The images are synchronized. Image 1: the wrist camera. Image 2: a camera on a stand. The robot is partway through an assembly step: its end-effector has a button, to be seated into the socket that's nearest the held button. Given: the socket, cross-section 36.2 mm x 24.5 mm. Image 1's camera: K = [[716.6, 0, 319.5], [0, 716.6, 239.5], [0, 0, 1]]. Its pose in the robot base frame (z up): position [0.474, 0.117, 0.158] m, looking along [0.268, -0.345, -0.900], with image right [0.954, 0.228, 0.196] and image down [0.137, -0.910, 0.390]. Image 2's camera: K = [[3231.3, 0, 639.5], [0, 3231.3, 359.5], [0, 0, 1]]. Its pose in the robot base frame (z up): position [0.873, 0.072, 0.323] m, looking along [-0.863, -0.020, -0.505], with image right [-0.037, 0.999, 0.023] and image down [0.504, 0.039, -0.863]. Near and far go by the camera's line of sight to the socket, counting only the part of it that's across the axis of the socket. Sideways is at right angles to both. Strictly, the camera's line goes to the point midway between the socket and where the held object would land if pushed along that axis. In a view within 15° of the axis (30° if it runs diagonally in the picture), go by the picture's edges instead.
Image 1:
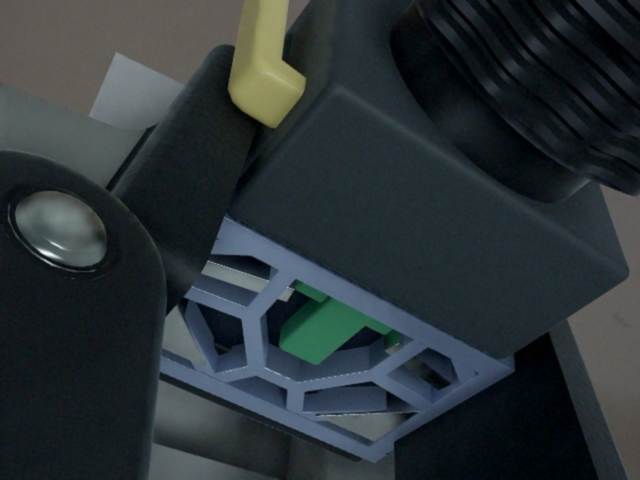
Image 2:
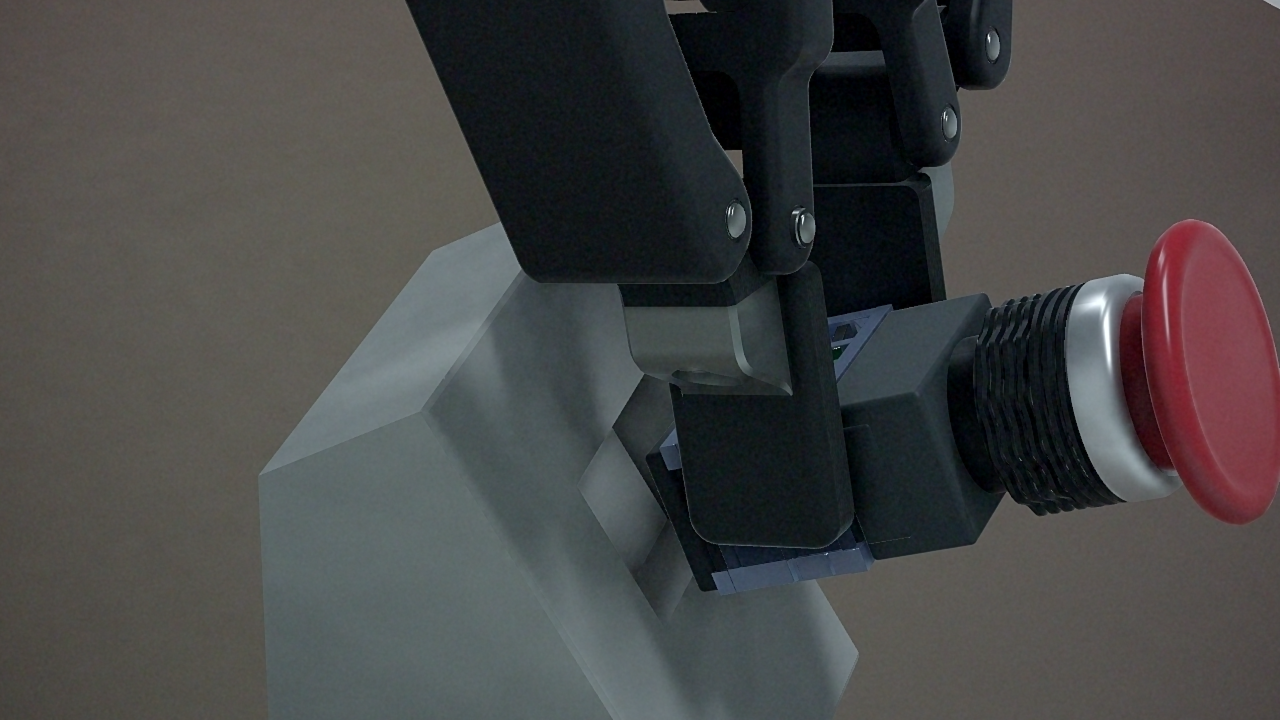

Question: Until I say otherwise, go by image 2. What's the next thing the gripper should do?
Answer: Tilt the button's tail end 8 deg toward the top of the picture, pivoting on its leading end. Roll it 3 deg counterclockwise, as seen from its tail end. Then push it straight in.

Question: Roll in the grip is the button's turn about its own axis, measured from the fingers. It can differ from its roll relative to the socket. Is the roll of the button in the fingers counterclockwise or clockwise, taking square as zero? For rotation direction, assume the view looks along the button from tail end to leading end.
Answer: counterclockwise
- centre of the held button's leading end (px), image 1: [244, 336]
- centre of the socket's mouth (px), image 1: [214, 365]
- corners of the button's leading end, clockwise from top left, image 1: [135, 210], [361, 325], [358, 467], [82, 351]
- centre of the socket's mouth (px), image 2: [659, 490]
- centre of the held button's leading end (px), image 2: [716, 465]
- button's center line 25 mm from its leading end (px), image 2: [875, 436]
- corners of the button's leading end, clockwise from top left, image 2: [733, 342], [786, 473], [698, 595], [641, 457]
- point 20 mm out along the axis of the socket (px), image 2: [777, 446]
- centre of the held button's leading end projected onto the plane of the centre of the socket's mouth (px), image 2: [658, 487]
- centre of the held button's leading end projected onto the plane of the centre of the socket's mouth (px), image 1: [212, 367]
